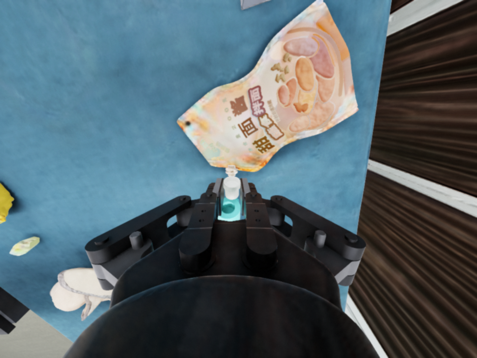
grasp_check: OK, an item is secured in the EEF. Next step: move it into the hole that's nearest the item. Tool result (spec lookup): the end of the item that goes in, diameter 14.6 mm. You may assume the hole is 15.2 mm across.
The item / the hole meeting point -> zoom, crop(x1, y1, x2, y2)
crop(180, 150, 280, 250)
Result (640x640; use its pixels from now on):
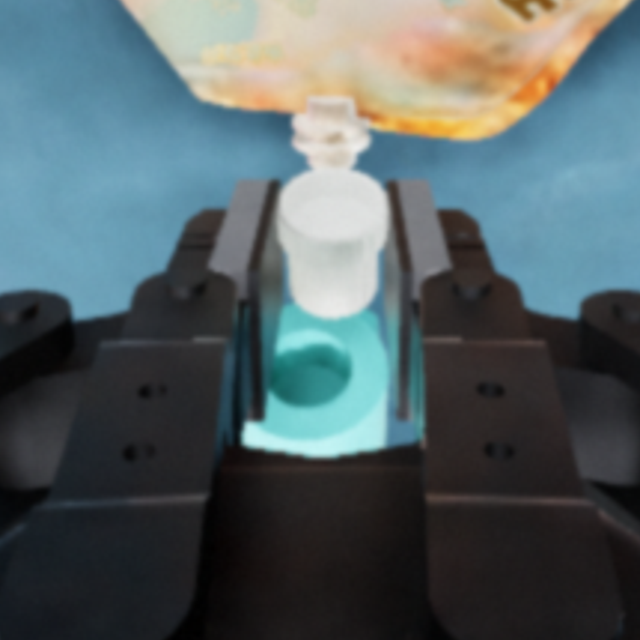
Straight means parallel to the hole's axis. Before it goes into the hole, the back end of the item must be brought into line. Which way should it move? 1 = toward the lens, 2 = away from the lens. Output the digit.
1
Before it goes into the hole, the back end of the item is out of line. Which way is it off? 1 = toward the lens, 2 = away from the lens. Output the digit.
2
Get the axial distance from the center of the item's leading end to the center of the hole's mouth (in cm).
1.1
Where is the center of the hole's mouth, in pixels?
(307, 367)
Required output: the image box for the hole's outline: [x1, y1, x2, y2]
[262, 330, 352, 408]
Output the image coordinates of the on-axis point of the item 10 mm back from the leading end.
(333, 244)
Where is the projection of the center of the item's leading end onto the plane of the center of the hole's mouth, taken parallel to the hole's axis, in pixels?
(334, 325)
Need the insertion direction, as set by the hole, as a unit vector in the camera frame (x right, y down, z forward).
[-0.02, 0.67, 0.74]
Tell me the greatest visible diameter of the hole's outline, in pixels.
91
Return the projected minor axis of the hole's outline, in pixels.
78
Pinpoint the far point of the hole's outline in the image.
(306, 329)
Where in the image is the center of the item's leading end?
(333, 286)
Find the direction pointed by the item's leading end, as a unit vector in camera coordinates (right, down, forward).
[-0.02, 0.74, 0.67]
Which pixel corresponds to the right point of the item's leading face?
(377, 284)
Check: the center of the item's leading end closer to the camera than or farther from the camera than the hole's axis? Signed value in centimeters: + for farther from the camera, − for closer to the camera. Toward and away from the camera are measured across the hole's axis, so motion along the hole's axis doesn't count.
0.8
